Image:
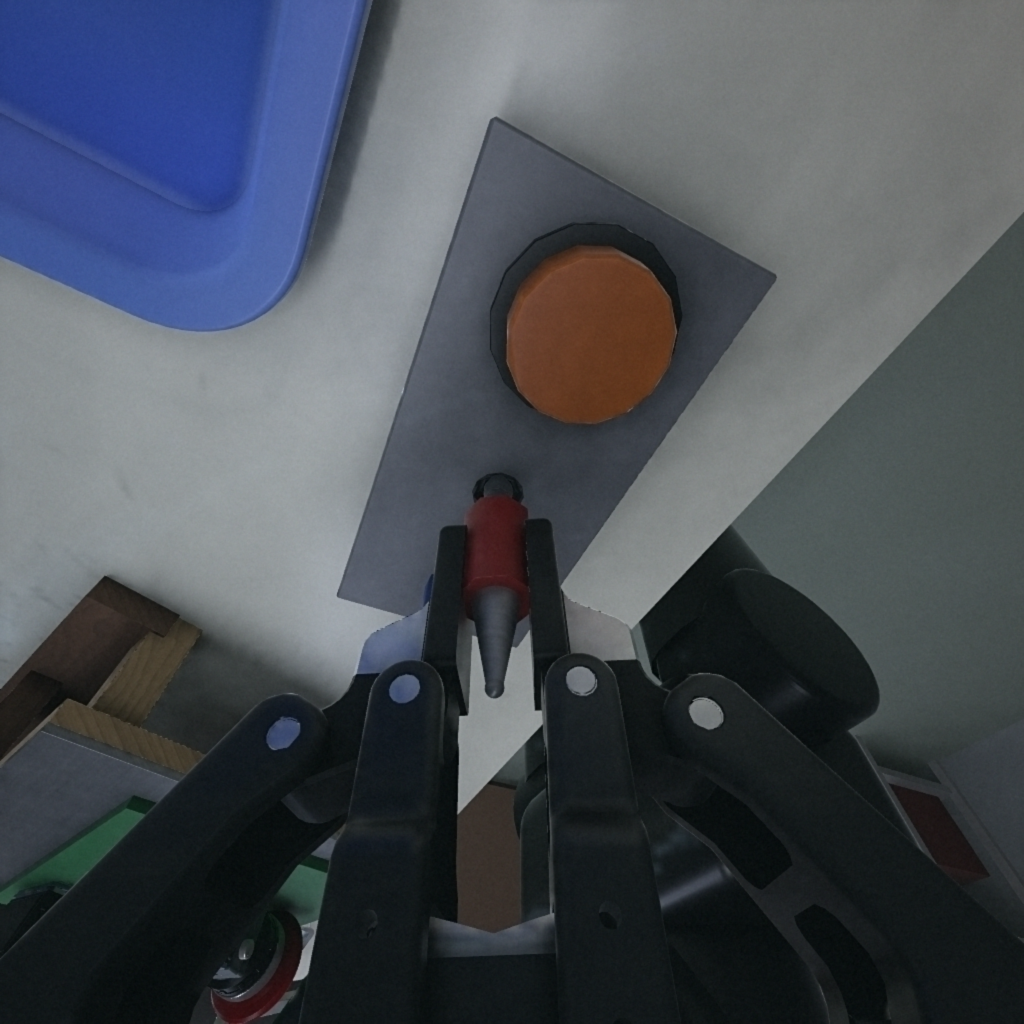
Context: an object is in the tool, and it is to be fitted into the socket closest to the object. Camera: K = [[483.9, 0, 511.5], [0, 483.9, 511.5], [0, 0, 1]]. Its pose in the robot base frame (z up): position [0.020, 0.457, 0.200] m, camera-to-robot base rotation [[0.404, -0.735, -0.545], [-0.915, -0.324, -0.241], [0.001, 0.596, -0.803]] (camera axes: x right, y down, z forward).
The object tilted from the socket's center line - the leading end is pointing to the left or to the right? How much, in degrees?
1 deg left

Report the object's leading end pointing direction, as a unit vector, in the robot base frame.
[0.01, 0.02, -1.00]

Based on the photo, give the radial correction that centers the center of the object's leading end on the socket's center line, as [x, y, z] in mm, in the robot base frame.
[-5.1, -2.0, 0.0]

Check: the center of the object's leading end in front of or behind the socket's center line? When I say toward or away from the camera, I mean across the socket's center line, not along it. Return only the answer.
In front

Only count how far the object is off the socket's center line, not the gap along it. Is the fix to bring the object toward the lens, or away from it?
Away from the lens, 5.4 mm.

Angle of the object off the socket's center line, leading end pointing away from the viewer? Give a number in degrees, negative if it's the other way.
-1

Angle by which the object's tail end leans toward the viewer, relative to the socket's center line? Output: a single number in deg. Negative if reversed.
-1

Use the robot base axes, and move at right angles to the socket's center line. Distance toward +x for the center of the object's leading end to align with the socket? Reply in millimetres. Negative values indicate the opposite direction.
-5.1
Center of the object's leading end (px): [498, 481]
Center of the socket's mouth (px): [497, 494]
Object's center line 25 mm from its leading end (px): [497, 538]
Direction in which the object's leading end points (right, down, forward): [-0.01, -0.61, 0.79]
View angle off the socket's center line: 35 deg
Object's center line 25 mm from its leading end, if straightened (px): [496, 536]
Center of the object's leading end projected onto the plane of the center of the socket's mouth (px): [498, 479]
